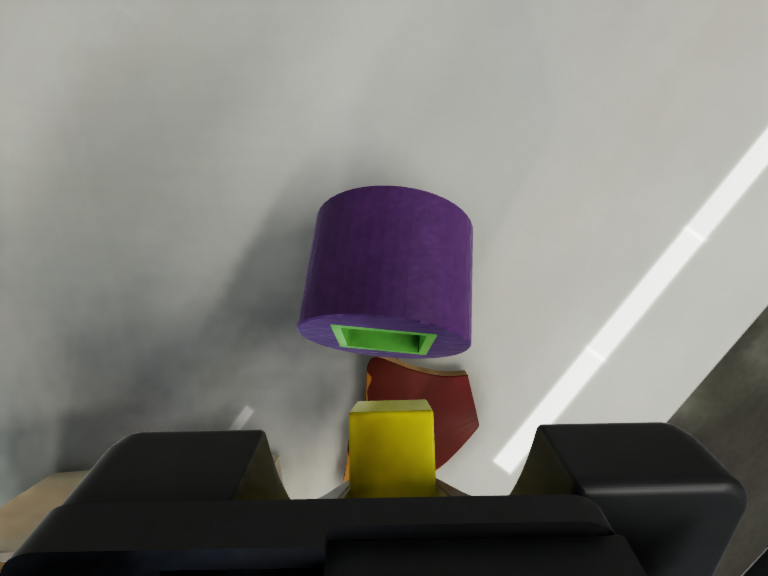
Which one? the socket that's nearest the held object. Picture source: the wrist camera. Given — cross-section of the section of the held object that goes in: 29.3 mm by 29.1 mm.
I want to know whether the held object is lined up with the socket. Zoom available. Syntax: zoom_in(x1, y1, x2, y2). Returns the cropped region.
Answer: zoom_in(290, 270, 510, 490)
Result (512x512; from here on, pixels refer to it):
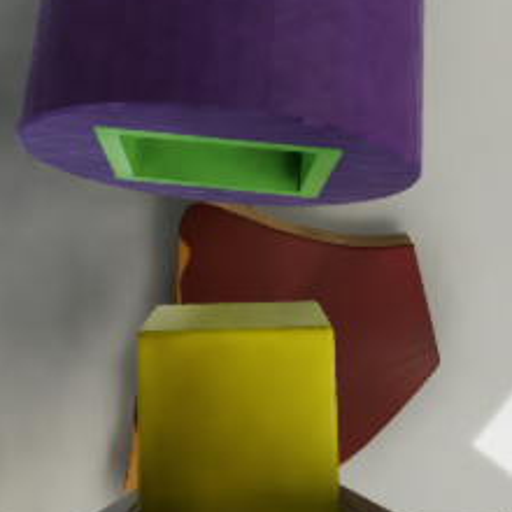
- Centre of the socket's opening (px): (217, 166)
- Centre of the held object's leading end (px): (235, 314)
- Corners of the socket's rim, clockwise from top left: (117, 134), (318, 153), (299, 192), (134, 176)
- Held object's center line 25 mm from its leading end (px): (241, 478)
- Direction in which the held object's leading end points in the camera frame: [-0.03, -0.99, 0.16]
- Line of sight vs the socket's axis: 77.3 degrees
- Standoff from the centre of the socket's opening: 22.9 mm
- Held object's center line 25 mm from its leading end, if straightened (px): (221, 485)
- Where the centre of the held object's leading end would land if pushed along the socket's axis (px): (247, 175)
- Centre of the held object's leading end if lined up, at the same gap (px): (203, 309)
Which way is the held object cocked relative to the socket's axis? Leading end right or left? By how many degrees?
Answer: Left, 7.1 degrees
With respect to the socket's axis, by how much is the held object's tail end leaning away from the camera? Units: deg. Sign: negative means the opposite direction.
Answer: 11.8
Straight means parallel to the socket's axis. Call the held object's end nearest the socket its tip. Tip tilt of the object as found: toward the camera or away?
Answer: As found, the tip is tilted 11.8° toward the camera.
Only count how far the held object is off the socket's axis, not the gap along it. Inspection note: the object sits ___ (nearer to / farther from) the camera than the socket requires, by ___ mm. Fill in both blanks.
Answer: Farther from, 5.0 mm
